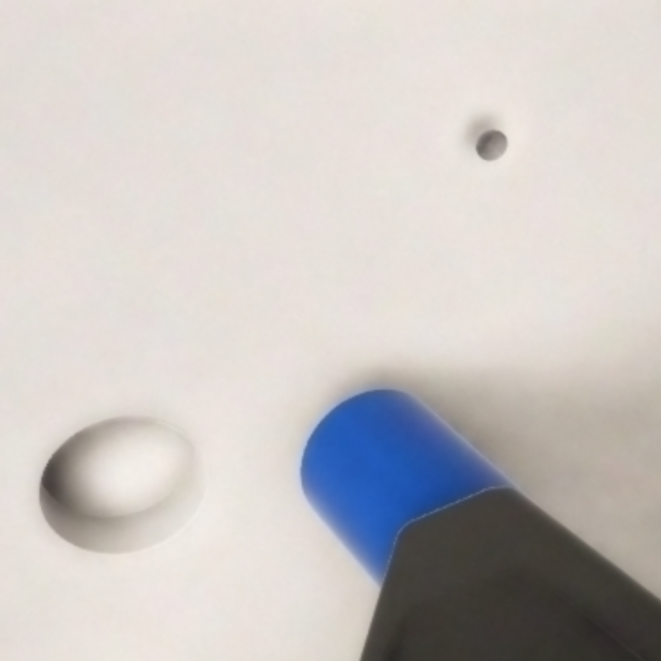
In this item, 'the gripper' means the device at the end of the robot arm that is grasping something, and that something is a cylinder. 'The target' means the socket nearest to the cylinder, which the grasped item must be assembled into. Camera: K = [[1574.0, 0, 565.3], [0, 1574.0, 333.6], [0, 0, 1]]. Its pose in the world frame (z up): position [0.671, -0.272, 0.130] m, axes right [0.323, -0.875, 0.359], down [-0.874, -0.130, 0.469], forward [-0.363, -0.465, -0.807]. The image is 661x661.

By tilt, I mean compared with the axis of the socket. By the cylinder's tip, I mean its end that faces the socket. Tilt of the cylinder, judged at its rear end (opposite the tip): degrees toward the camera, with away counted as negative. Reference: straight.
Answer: 5°
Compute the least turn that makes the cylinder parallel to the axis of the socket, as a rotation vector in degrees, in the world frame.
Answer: [-5, -9, 0]
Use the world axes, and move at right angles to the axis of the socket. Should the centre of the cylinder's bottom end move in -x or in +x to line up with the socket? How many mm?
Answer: 12.0 mm -x
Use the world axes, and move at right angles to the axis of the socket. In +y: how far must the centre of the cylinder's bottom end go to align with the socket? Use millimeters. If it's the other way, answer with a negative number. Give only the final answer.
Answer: +21.5
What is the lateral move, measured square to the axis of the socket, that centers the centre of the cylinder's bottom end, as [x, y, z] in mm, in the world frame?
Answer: [-12.0, 21.5, 0.0]
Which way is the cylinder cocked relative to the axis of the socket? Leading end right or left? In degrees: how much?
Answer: 9° left
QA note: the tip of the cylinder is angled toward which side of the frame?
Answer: Left
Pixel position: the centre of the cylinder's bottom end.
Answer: (371, 458)
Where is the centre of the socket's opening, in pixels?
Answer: (125, 487)
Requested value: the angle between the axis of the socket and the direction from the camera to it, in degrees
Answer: 34
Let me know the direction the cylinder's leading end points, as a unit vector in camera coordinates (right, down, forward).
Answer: [-0.49, -0.33, 0.81]
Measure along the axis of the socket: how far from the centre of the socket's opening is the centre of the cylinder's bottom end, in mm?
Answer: 9.6 mm
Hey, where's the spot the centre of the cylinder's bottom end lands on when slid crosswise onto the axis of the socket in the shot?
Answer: (137, 539)
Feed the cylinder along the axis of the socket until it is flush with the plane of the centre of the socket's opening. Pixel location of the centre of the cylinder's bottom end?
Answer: (348, 411)
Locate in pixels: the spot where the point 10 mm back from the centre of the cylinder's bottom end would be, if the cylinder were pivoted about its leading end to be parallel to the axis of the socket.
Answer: (397, 512)
